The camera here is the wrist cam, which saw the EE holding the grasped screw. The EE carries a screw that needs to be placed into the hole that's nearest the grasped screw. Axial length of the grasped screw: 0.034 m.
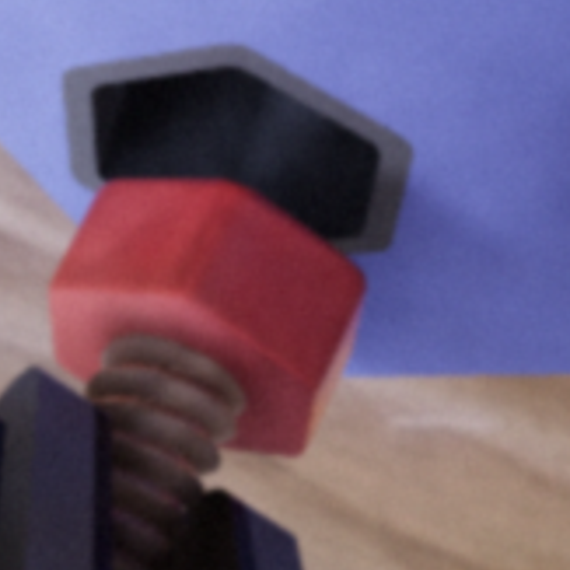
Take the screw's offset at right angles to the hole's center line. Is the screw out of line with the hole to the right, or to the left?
right

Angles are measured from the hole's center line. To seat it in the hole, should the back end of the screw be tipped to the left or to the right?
right

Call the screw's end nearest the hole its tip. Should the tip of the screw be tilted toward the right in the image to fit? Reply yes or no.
no

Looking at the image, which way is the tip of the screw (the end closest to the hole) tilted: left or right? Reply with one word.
right
